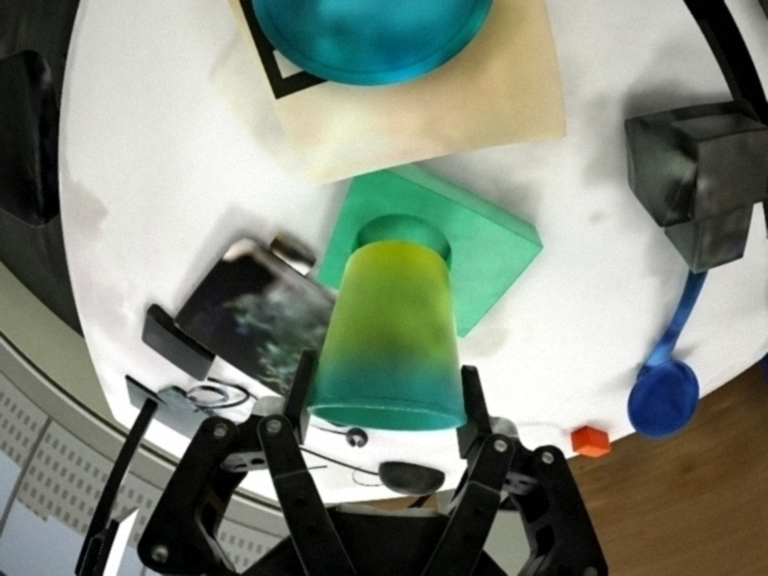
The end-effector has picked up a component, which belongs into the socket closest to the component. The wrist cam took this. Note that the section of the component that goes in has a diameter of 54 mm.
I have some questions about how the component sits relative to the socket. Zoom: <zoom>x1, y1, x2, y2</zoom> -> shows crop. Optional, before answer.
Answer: <zoom>170, 90, 580, 500</zoom>
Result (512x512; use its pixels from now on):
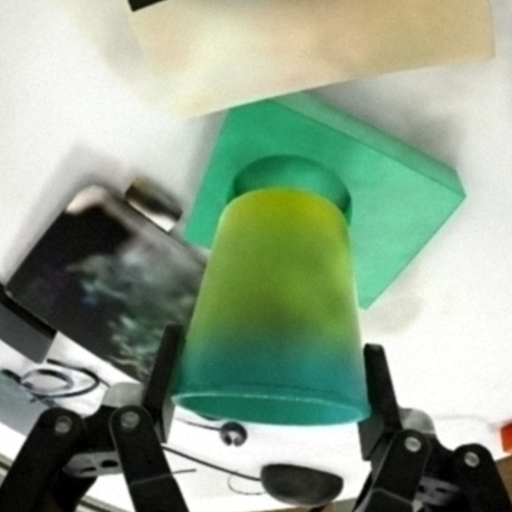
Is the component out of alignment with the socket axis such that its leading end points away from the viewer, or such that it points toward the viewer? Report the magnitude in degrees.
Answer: 16° toward
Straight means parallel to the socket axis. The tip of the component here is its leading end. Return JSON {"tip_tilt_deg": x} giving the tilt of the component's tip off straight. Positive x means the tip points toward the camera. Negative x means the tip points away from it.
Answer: {"tip_tilt_deg": 16}
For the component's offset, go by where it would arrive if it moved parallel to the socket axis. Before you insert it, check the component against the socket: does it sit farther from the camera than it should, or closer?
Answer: Closer
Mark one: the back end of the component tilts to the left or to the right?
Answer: right
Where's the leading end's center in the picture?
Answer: (283, 225)
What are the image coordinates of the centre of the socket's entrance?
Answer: (288, 209)
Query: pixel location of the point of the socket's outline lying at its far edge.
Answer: (280, 255)
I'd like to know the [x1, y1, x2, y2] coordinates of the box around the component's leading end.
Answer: [222, 184, 346, 256]
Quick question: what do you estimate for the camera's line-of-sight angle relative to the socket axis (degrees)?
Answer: 37
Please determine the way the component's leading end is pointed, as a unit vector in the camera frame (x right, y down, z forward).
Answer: [0.08, -0.85, 0.51]
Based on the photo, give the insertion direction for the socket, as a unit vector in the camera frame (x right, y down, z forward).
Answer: [0.15, -0.67, 0.73]
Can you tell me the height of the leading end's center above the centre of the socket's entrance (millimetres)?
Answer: 20.3
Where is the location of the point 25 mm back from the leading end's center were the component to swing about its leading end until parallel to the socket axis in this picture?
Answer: (275, 268)
